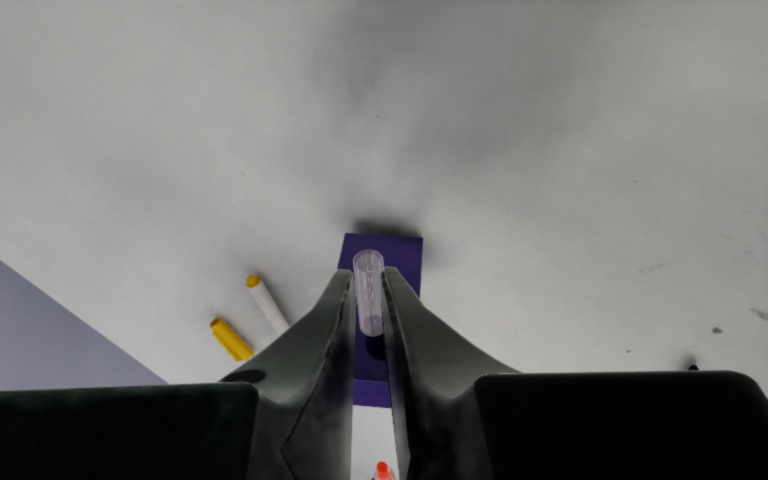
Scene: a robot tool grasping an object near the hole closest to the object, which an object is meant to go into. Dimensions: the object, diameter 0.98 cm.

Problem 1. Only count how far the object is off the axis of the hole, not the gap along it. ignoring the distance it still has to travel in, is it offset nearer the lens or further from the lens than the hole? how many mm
further from the lens, 4.3 mm
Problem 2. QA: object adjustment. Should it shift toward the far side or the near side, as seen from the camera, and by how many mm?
Near side, 4.3 mm
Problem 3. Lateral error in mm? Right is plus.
-3.9 mm
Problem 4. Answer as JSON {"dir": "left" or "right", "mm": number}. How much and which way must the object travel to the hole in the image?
{"dir": "right", "mm": 3.9}
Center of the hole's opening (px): [385, 342]
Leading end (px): [373, 324]
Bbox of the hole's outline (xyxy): [365, 325, 405, 360]
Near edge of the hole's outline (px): [386, 360]
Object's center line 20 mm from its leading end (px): [370, 290]
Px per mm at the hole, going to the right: 2.8
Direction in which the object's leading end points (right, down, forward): [0.03, 0.70, 0.71]
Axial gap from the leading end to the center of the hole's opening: 5.3 mm
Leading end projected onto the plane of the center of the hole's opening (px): [373, 333]
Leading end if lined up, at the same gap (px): [384, 334]
